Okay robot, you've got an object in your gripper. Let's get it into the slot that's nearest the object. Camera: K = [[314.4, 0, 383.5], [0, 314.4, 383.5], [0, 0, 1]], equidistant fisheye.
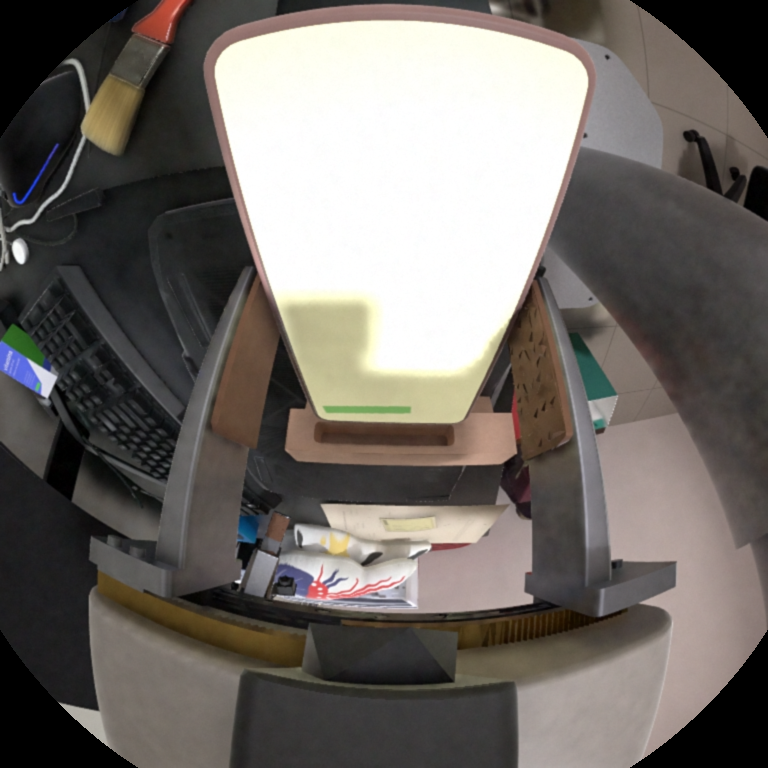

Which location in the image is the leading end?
x=389, y=417
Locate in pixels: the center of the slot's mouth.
x=384, y=434
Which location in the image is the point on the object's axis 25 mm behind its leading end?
x=390, y=392
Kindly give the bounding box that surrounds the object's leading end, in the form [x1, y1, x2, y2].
[323, 408, 455, 425]
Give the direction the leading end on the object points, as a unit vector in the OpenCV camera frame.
[0.00, 0.53, 0.85]
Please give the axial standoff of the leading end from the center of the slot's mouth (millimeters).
21 mm
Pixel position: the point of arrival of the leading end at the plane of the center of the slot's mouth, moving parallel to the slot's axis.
x=389, y=430
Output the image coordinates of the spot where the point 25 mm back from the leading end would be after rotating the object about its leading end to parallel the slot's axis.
x=391, y=396
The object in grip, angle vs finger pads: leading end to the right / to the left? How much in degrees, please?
0 degrees
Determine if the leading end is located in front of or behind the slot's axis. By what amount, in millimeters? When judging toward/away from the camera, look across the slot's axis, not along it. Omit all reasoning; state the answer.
Behind, 2 mm
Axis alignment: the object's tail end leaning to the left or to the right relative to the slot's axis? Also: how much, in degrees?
0 degrees
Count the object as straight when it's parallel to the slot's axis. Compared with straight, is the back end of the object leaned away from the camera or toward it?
Away from the camera
